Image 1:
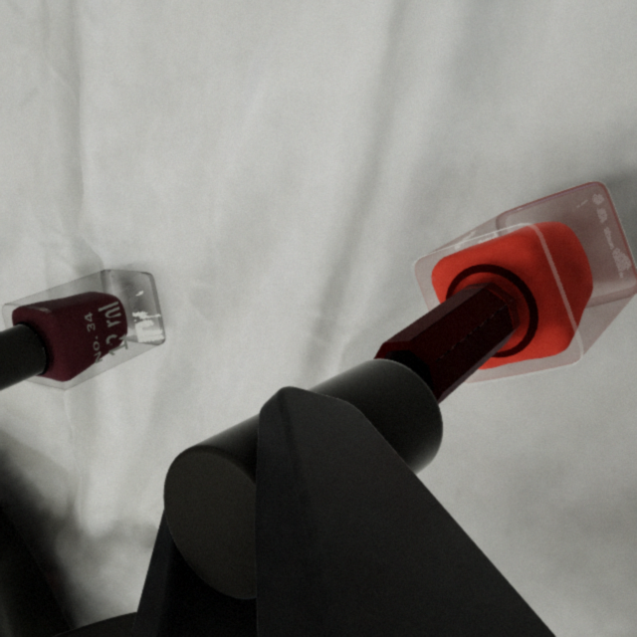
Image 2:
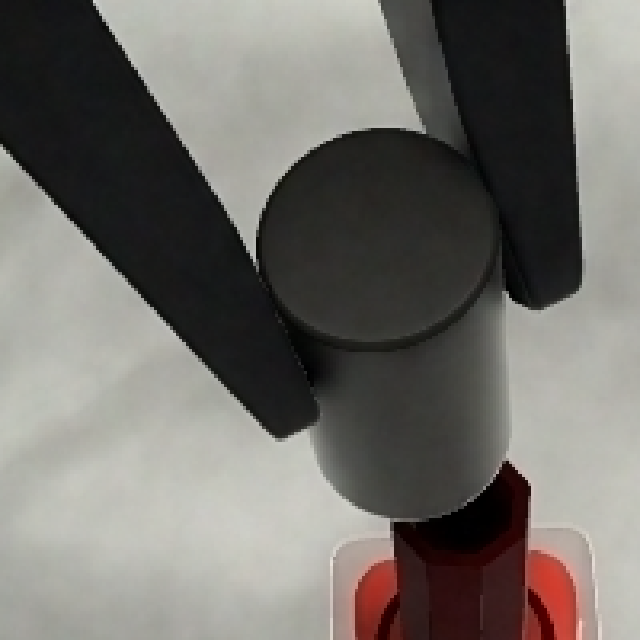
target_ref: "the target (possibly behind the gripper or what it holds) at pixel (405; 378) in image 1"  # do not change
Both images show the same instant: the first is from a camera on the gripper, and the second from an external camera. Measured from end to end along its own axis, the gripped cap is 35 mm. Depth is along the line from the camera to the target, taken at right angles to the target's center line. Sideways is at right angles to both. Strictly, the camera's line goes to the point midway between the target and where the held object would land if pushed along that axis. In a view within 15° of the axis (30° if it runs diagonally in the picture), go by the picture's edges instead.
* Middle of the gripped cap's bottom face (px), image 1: (389, 416)
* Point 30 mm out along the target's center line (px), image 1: (287, 471)
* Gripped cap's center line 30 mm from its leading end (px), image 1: (247, 506)
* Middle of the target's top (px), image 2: (460, 504)
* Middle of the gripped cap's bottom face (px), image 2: (411, 427)
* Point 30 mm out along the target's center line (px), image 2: (455, 328)
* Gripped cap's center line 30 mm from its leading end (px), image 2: (381, 265)
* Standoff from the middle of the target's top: 12.2 mm
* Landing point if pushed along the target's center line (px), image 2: (416, 492)
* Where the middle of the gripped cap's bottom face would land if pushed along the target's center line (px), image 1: (429, 382)

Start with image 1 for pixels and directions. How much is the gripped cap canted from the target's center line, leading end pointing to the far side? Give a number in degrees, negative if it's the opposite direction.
4.4

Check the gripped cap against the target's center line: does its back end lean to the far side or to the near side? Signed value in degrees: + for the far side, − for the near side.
-4.4

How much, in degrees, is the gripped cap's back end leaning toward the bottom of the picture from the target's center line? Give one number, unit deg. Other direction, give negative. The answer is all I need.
-4.7

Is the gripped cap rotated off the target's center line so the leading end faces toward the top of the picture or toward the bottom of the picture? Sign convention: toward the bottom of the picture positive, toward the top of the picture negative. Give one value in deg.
4.7

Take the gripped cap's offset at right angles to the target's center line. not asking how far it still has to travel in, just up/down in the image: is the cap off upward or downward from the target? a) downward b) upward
a

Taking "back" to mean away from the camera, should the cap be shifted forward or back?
back

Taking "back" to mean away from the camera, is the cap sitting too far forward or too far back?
too far forward
